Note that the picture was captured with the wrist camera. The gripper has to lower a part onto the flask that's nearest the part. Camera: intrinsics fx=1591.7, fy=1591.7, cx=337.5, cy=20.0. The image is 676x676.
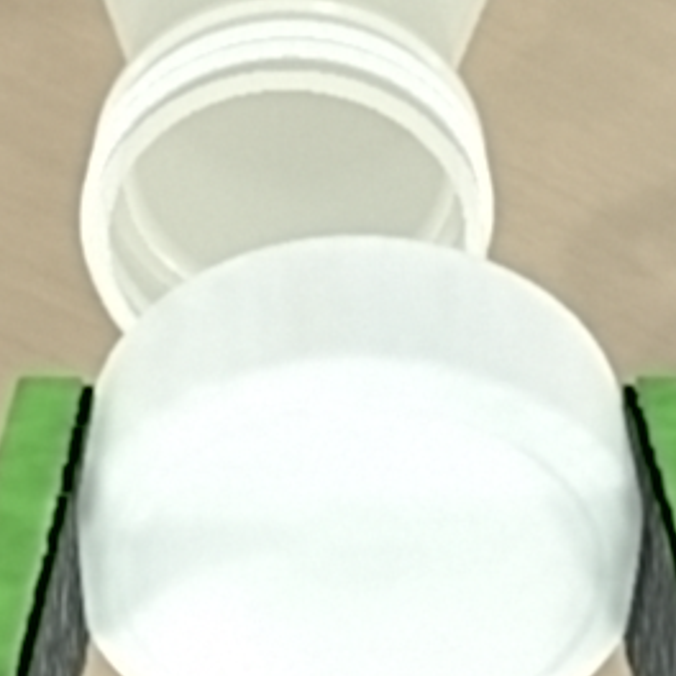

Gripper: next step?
Tilt the part's tail end 5° closer to the camera, pivoting on its leading end. Shift the part 6.9 mm left and 7.3 mm closer to the camera. Then push it straight on.
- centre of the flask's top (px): (290, 248)
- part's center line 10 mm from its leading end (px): (357, 513)
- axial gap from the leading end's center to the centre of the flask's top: 23.3 mm
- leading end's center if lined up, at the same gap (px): (287, 380)
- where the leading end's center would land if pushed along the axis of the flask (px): (351, 300)
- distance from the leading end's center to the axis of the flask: 10.1 mm
